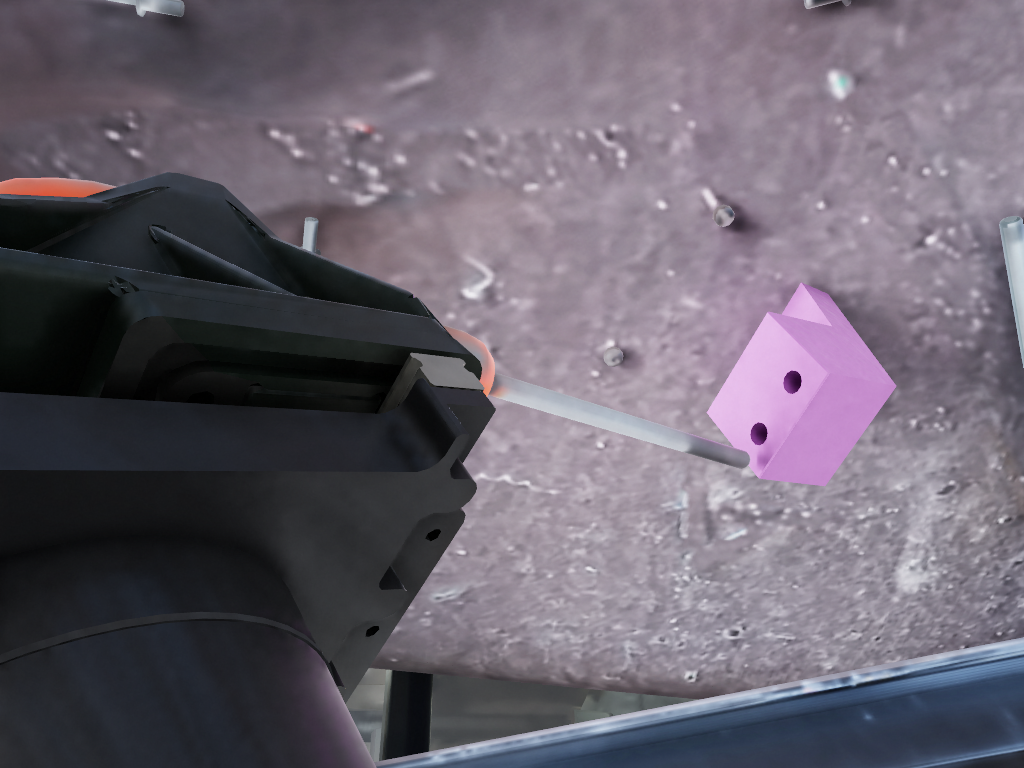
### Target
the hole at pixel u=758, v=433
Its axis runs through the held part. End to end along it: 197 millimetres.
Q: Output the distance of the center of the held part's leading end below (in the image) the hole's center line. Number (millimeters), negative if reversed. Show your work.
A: Leading end at [745, 460], hole at [758, 433]
Gap along the axis ≈ 5.3 mm
Pushed straight in, it lands at [759, 462]
Its miss has a component of 28.5 px toward the bottom of the picture
Scale that way ≈ 3.5 px/mm
Offset = 28.5 / 3.5 = 8.1 mm
So: 8.1
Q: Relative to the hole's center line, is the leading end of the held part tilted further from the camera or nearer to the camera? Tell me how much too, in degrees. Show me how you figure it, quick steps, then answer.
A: If it were straight, the held part would be seen about 47° from end-on
It's seen about 46° from end-on
Its back end leans 47 - 46 = 1° nearer to the camera, so its leading end points further from the camera
So: further, 1°
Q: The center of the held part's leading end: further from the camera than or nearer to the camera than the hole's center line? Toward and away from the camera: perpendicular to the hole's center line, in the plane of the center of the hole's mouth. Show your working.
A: Leading end at [745, 460], hole at [758, 433]
Gap along the axis ≈ 5.3 mm
Pushed straight in, it lands at [759, 462]
Its miss has a component of 4.5 px nearer to the camera
Scale that way ≈ 2.52 px/mm
Offset = 4.5 / 2.52 = 1.8 mm
So: nearer
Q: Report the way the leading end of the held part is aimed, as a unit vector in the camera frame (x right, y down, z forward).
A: [0.83, 0.26, 0.48]
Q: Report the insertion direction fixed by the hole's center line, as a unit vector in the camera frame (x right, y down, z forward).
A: [0.87, 0.13, 0.48]
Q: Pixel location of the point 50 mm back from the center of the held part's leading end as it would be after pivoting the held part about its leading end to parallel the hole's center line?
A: [600, 442]
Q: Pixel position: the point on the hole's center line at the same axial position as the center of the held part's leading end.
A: [745, 431]
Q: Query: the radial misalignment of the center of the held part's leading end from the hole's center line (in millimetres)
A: 8.4 mm
